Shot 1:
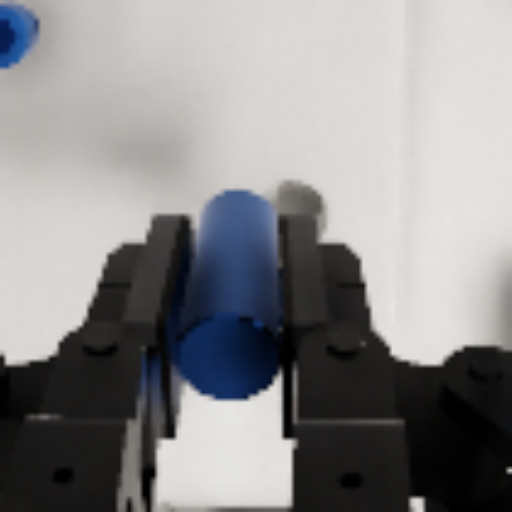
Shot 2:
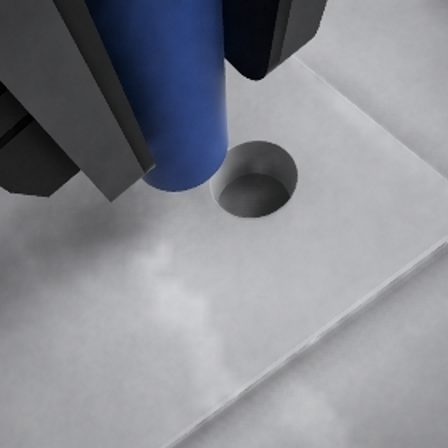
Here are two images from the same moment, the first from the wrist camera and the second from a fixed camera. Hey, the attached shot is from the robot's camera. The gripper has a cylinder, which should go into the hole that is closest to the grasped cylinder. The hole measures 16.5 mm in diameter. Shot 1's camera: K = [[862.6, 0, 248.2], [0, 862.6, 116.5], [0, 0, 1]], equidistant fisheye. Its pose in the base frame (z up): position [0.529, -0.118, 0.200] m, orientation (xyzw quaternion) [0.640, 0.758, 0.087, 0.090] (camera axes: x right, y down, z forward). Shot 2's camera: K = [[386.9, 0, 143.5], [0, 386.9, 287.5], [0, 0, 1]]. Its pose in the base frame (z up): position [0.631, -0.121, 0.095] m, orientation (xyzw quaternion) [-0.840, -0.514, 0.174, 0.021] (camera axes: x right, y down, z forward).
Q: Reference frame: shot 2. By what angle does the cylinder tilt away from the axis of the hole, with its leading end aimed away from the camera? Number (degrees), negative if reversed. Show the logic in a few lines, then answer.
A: If it were straight, the cylinder would be seen about 34° from end-on
It's seen about 31° from end-on
Its rear end leans 34 - 31 = 3° toward the camera, so its leading end points away from the camera
=> 3
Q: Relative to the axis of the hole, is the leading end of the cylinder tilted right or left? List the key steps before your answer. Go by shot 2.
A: Leading end at (178, 147)
20 mm back along its center line: (153, 57)
If it were straight, that would be at (147, 52)
The difference has a component of 5.4 px right
At about 8.63 px/mm, that's 5.4 / 8.63 = 0.6 mm
Its rear end leans asin(0.6 / 20) = 2° that way, so its leading end points left
=> Left
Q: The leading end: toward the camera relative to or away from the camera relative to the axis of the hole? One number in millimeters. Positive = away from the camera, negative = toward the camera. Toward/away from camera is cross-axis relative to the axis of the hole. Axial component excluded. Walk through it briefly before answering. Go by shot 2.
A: Shot 2: leading end at (178, 147), hole at (252, 178)
Shot 1: leading end at (238, 225), hole at (290, 217)
Let g be the gap along the axis, d the offset away from shot 2's camera, and s the offset to the right in shot 2
s ≈ -11.9 mm
In shot 2 it looks 6.1 mm out along the axis: 0.46 g + 0.88 d + 0.13 s = 6.1
In shot 1 it looks 1.1 mm out along the axis: 0.36 g - 0.79 d + 0.5 s = 1.1
Solving: g = 18.0 mm, d = -0.7 mm
=> -0.7
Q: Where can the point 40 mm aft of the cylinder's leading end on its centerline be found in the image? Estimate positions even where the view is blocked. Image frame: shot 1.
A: (230, 329)
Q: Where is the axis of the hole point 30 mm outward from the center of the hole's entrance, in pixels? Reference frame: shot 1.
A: (293, 273)
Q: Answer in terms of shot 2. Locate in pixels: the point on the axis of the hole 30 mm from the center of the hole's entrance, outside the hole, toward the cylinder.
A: (250, 67)
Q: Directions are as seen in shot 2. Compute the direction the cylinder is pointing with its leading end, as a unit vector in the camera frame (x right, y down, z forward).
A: [0.24, 0.17, 0.96]
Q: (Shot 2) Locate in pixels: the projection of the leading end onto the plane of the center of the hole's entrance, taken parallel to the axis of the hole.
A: (194, 194)
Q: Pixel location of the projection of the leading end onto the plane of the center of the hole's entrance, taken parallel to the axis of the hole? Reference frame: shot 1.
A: (241, 195)
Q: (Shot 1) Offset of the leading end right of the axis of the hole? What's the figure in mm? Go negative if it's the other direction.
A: -10.9
